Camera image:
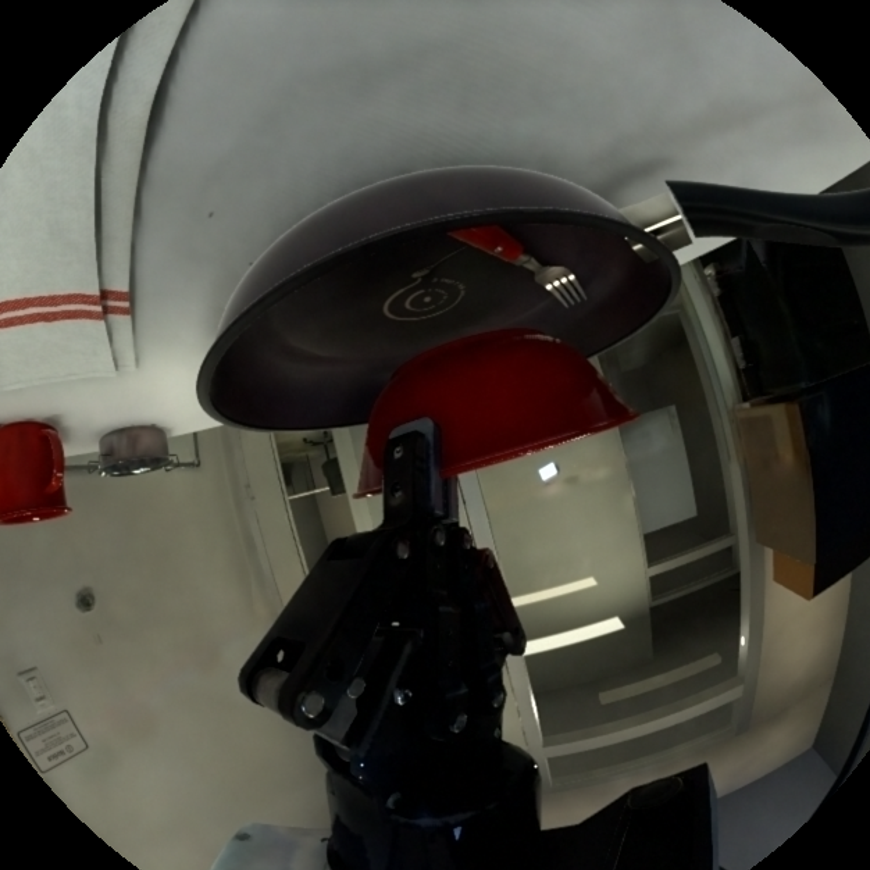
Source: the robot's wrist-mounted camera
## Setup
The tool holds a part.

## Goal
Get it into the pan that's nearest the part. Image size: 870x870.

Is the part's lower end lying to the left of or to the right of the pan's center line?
right
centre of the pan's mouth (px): (449, 369)
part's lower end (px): (469, 363)
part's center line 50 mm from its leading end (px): (494, 447)
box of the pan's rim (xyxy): [209, 226, 670, 430]
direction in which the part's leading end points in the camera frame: [-0.27, -0.96, 0.06]
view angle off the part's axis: 75°
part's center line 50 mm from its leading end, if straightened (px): (492, 447)
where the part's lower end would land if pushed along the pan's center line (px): (465, 349)
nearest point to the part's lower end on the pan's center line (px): (452, 381)
